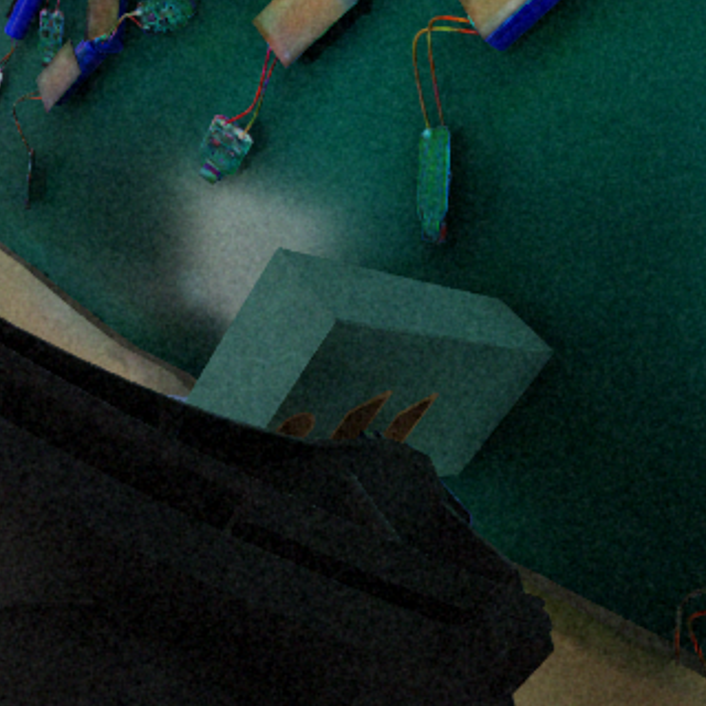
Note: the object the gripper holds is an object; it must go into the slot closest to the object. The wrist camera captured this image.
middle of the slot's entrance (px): [350, 430]
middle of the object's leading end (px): [359, 443]
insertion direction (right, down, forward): [-0.60, -0.57, 0.56]
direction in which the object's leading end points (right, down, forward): [-0.60, -0.51, 0.62]
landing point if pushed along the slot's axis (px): [349, 430]

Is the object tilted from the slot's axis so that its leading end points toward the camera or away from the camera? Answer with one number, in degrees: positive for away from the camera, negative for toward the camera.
5

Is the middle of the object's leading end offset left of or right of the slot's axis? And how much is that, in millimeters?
left, 0.1 mm
